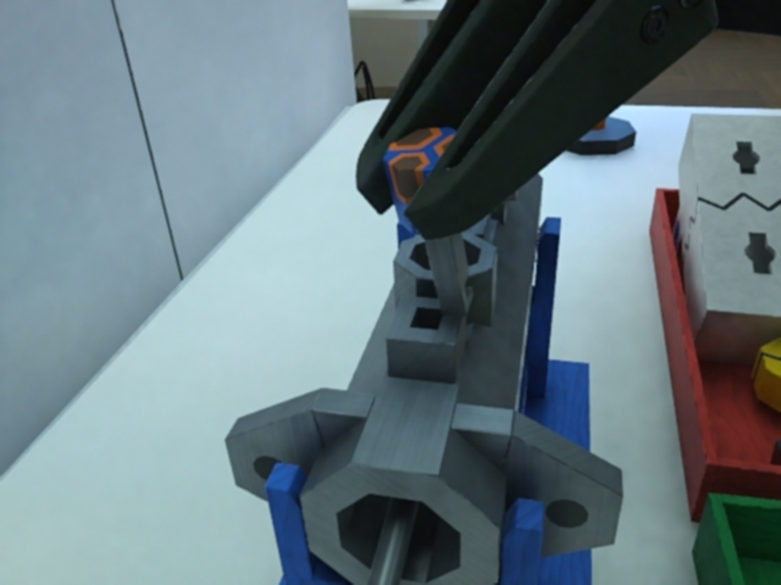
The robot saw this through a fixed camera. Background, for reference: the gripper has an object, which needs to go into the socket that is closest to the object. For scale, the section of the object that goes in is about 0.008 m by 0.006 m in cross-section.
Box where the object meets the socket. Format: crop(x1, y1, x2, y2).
crop(360, 190, 530, 360)
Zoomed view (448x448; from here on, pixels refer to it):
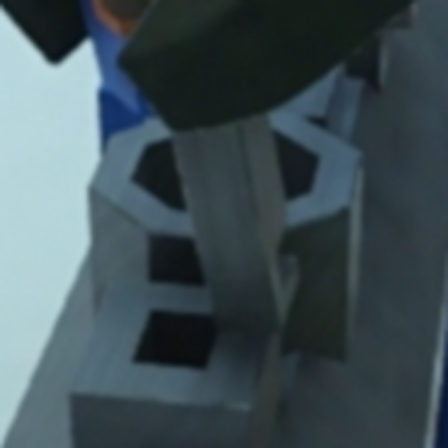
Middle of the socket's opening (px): (177, 339)
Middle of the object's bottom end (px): (258, 304)
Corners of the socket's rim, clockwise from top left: (149, 308), (223, 315), (206, 370), (129, 363)
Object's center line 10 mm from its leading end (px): (240, 217)
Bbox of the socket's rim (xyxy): [129, 308, 223, 370]
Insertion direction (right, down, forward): [0.05, 0.85, 0.53]
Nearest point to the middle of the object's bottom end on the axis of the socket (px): (177, 323)
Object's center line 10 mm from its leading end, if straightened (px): (258, 207)
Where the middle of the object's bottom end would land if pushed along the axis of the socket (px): (258, 319)
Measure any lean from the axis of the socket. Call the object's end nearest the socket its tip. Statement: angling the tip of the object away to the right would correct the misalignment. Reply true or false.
false
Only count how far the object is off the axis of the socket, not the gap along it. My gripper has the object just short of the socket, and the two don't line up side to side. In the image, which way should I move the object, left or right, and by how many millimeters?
Left, 7 mm
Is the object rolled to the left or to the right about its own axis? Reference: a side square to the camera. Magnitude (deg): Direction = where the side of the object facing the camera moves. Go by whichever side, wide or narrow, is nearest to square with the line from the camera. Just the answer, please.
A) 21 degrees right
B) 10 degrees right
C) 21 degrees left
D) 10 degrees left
C
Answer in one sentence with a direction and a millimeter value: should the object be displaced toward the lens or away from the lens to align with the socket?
It should be displaced 3 mm toward the lens.
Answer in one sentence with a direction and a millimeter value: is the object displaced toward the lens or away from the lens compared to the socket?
It is displaced 3 mm away from the lens.
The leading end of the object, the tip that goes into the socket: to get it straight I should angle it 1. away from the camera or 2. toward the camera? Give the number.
2
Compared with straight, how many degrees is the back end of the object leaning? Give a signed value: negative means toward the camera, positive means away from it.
-8°
